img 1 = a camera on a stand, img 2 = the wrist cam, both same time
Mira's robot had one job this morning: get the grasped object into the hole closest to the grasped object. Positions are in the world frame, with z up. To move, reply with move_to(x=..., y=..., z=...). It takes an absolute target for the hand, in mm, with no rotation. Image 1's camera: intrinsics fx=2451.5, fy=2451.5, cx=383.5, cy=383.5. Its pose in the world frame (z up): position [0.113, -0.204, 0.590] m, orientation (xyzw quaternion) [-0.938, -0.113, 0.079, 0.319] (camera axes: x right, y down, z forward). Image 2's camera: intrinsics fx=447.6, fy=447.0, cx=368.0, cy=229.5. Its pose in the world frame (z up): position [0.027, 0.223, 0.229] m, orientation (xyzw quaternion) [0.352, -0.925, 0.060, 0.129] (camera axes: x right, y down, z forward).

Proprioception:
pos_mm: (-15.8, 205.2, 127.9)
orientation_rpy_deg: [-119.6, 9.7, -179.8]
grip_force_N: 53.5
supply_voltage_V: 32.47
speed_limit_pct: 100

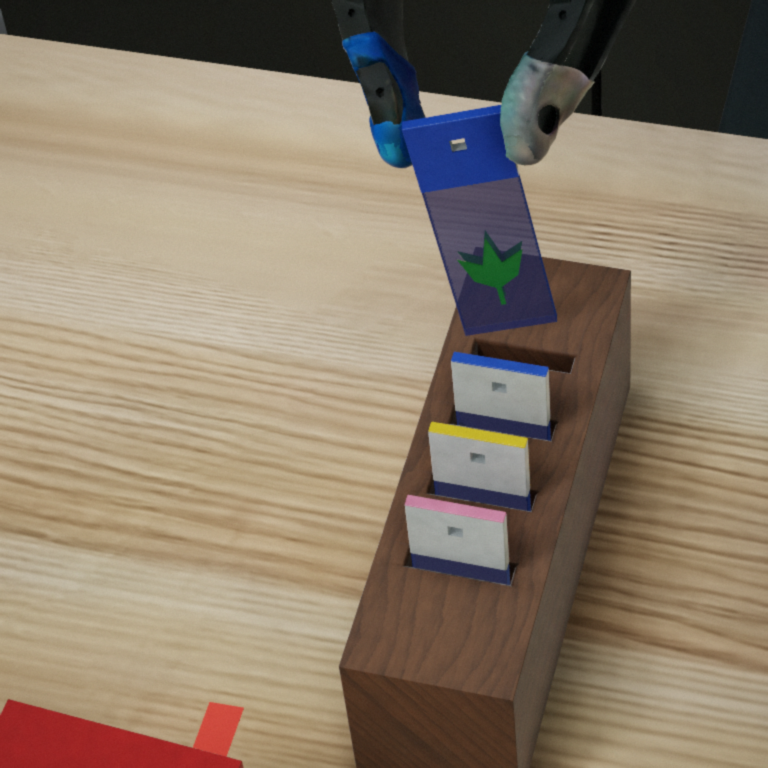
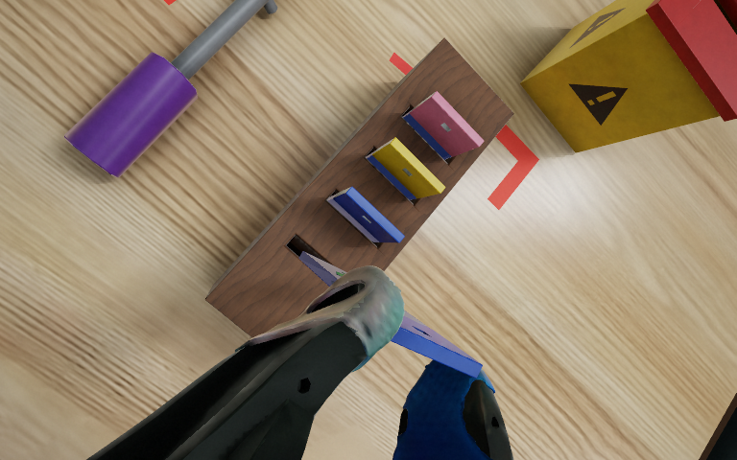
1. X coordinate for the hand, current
-15.8
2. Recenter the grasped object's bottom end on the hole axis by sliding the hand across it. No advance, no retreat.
move_to(x=-13.0, y=205.9, z=127.9)
